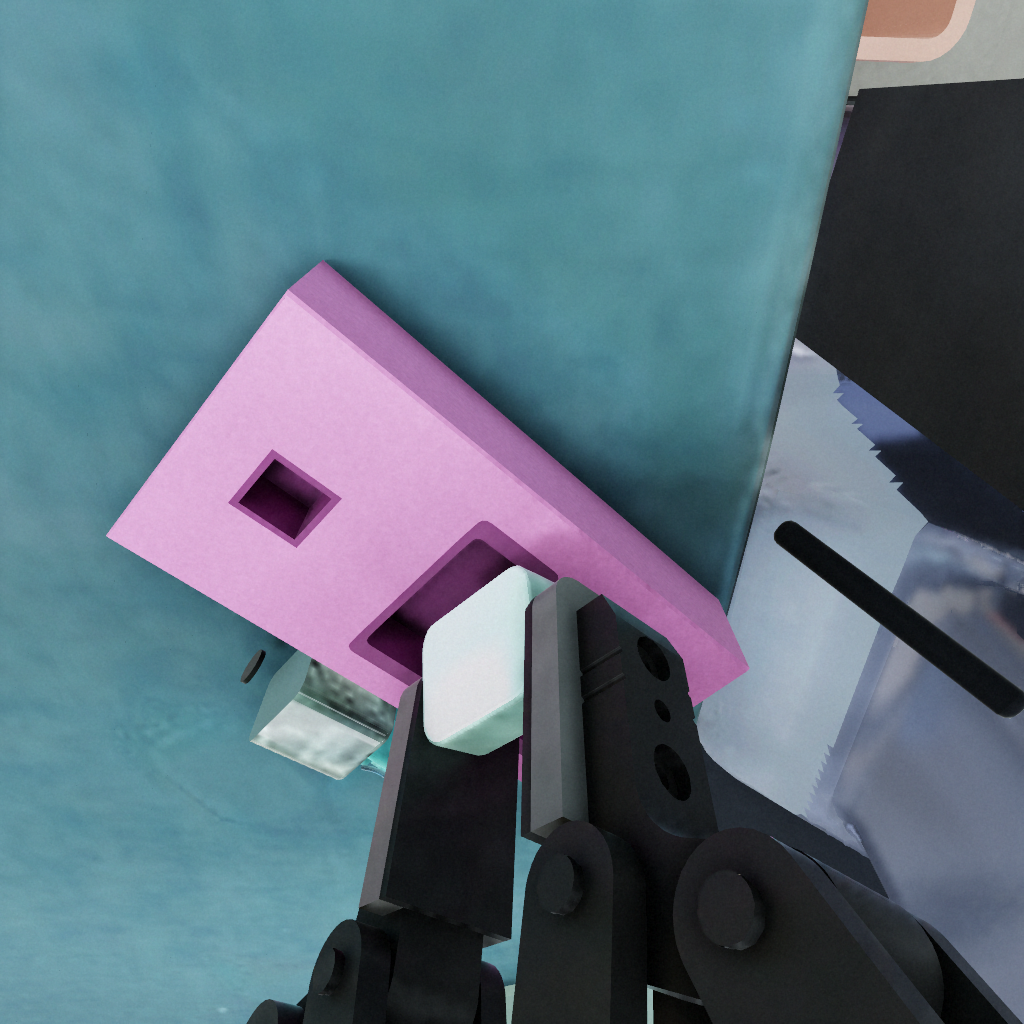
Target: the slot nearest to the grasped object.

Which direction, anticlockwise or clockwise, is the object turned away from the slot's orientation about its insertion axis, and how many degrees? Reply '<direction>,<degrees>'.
anticlockwise,2
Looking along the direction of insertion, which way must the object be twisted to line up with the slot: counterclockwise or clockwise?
clockwise
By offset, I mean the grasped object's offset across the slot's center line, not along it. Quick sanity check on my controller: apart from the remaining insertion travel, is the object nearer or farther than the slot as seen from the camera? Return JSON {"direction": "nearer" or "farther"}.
{"direction": "nearer"}
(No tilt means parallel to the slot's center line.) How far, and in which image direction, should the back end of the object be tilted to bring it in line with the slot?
5° to the left
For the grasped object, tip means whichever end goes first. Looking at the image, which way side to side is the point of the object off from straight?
Left
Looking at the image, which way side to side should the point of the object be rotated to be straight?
Right
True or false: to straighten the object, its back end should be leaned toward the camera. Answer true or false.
true
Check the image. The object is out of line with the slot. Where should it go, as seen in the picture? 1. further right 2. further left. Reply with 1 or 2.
2
